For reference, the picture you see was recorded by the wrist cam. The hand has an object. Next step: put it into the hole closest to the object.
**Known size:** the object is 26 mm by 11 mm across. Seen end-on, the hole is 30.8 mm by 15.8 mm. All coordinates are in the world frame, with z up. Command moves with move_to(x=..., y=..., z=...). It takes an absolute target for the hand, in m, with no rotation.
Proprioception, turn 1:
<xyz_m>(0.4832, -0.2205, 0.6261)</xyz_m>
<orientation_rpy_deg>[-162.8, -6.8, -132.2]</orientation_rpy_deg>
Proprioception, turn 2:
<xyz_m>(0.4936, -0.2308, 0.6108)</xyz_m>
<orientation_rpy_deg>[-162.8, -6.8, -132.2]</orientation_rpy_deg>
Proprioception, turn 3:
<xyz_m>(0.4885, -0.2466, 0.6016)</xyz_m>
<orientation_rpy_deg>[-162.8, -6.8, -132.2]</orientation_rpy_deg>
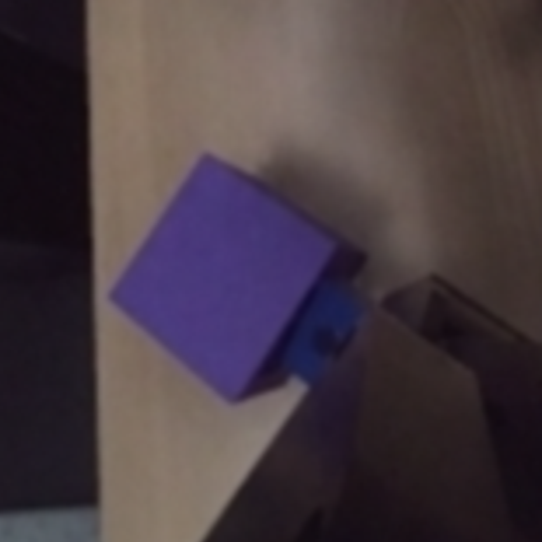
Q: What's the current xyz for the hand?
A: (0.4885, -0.2466, 0.6016)
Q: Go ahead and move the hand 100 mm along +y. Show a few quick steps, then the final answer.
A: Now at (0.4885, -0.2466, 0.6016)
Move by (0.0000, 0.1000, 0.0000)
x: 0.4885 + 0.0000 = 0.4885
y: -0.2466 + 0.1000 = -0.1466
z: 0.6016 + 0.0000 = 0.6016
So: move_to(x=0.4885, y=-0.1466, z=0.6016)
